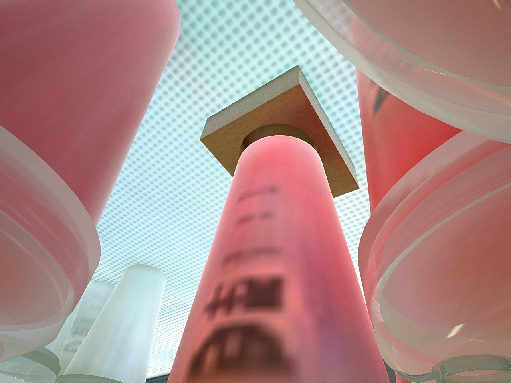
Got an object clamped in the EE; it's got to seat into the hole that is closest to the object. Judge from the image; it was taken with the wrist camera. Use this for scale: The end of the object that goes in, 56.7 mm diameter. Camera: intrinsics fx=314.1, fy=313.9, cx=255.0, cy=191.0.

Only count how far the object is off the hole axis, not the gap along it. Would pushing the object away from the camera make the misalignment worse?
No
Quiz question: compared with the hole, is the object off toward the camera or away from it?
Toward it
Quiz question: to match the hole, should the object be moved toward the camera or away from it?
Away from it
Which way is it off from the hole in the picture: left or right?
Right
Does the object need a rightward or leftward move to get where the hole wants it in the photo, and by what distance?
Leftward, 1.5 mm
